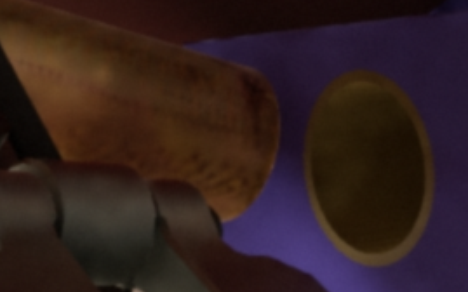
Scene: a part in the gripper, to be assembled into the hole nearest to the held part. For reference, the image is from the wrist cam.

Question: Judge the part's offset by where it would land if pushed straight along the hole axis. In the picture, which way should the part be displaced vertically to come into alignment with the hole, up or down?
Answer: Down
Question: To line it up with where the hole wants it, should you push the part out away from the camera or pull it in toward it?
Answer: Pull in
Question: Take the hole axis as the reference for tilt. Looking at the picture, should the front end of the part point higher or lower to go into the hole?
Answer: higher
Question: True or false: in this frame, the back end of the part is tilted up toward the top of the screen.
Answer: True
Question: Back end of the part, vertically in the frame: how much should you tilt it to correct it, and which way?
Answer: 16°, down
